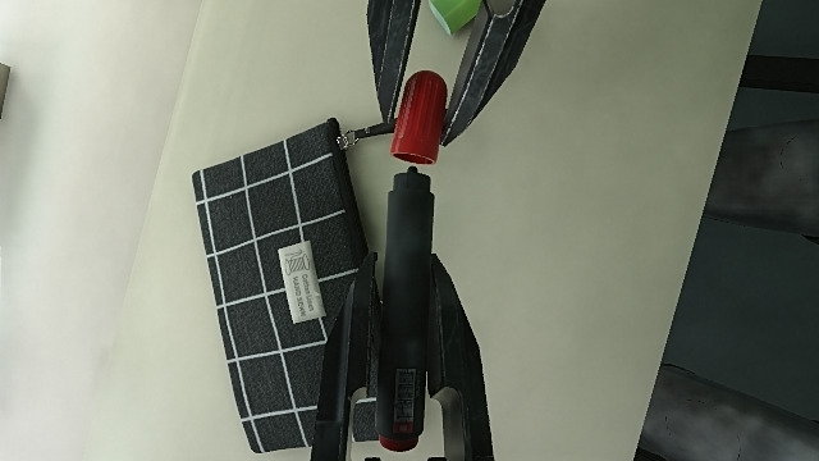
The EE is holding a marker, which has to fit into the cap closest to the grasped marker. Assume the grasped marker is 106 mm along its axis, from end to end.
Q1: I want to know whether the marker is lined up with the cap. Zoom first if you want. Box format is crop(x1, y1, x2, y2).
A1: crop(330, 130, 520, 320)
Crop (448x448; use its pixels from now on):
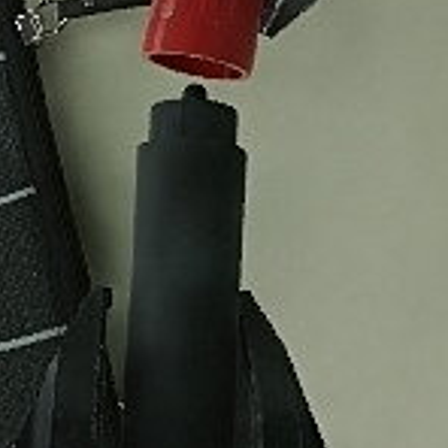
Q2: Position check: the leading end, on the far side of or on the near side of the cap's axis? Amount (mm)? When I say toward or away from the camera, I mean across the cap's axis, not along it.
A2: Hard to tell from this view: probably between 7.0 mm to the near side and 5.0 mm to the far side. A closer look or another angle would help.
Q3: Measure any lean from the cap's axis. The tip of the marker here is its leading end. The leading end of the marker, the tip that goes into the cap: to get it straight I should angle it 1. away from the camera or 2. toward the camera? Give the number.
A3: 2
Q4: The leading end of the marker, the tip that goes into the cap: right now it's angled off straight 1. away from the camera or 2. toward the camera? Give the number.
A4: 1
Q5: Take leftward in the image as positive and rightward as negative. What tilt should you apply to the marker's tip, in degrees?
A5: -8°
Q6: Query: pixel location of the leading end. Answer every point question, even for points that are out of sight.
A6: (195, 83)
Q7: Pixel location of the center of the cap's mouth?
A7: (195, 66)
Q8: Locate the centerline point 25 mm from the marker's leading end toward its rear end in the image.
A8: (188, 225)
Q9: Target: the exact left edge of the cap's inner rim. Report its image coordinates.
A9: (148, 57)
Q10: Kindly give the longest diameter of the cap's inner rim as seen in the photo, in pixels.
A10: 96 px
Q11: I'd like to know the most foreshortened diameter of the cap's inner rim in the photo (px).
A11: 18 px
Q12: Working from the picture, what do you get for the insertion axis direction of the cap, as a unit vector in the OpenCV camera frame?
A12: [0.19, -0.98, -0.02]
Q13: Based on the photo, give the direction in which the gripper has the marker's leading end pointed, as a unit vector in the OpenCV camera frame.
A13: [0.05, -0.99, 0.14]
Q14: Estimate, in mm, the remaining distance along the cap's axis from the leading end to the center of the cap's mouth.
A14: 2.8 mm
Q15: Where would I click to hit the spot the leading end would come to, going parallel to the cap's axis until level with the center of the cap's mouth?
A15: (198, 67)
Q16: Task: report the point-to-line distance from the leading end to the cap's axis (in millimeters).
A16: 0.5 mm
